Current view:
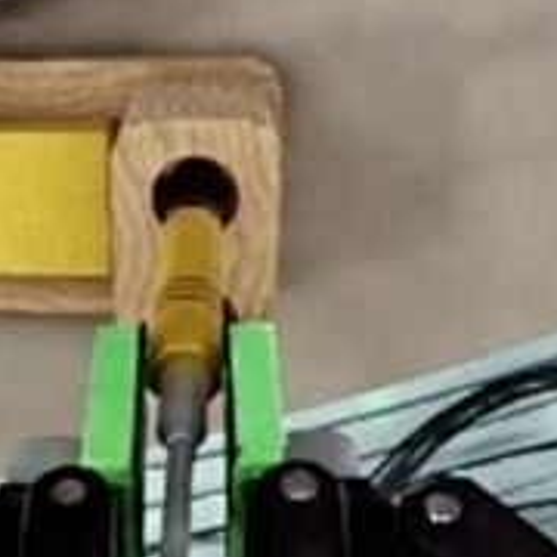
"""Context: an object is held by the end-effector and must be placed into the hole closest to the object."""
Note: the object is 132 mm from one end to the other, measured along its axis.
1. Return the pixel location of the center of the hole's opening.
(195, 198)

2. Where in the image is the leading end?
(193, 221)

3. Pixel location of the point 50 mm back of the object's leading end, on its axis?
(188, 313)

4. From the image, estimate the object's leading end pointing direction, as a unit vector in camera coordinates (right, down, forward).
[0.07, -0.24, 0.97]

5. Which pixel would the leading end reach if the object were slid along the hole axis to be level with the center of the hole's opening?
(195, 185)

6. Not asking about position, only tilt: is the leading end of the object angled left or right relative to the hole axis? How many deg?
0°

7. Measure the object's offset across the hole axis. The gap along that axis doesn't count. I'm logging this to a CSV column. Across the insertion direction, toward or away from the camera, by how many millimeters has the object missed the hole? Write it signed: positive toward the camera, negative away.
3.7

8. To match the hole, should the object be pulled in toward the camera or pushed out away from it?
Pushed out

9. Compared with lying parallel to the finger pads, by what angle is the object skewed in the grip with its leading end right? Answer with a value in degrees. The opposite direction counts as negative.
+1
